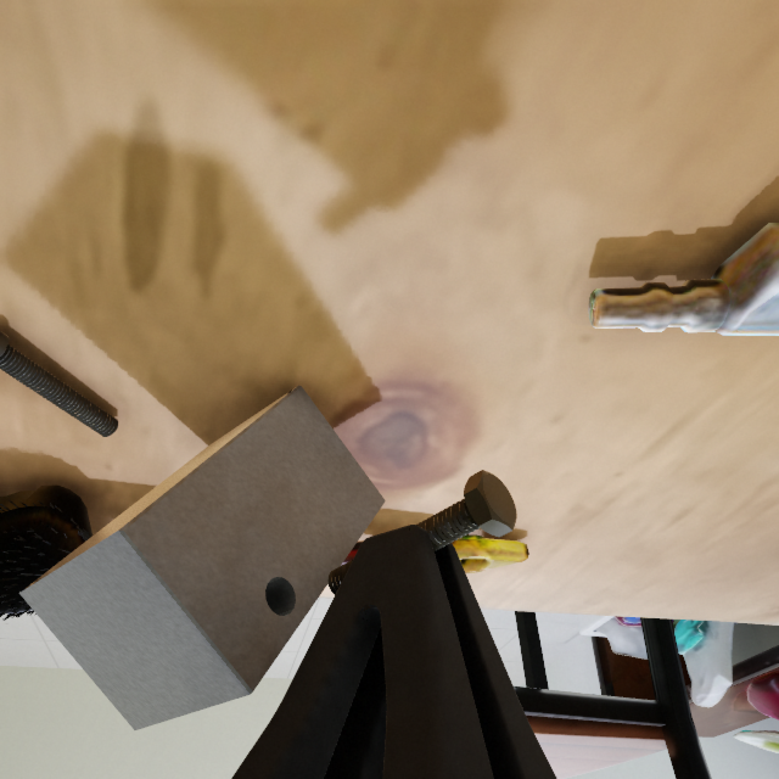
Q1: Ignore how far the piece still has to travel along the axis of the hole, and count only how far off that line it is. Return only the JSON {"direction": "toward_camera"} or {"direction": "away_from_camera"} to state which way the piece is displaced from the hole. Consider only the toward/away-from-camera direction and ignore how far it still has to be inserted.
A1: {"direction": "away_from_camera"}
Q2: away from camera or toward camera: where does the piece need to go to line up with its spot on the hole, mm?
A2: toward camera, 4.5 mm
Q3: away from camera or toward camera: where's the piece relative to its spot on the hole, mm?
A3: away from camera, 4.5 mm
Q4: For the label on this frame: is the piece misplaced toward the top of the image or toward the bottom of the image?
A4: Bottom
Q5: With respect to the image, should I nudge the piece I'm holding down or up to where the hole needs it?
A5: up
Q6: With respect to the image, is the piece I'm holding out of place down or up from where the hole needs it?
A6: down
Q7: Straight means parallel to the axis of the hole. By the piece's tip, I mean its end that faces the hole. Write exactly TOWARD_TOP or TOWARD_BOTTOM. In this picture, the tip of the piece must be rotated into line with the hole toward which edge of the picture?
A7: TOWARD_TOP
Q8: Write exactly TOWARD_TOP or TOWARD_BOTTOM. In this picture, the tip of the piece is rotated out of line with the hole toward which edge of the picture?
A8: TOWARD_BOTTOM
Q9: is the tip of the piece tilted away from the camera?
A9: no
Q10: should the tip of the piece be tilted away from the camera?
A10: yes
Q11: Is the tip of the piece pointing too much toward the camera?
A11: Yes
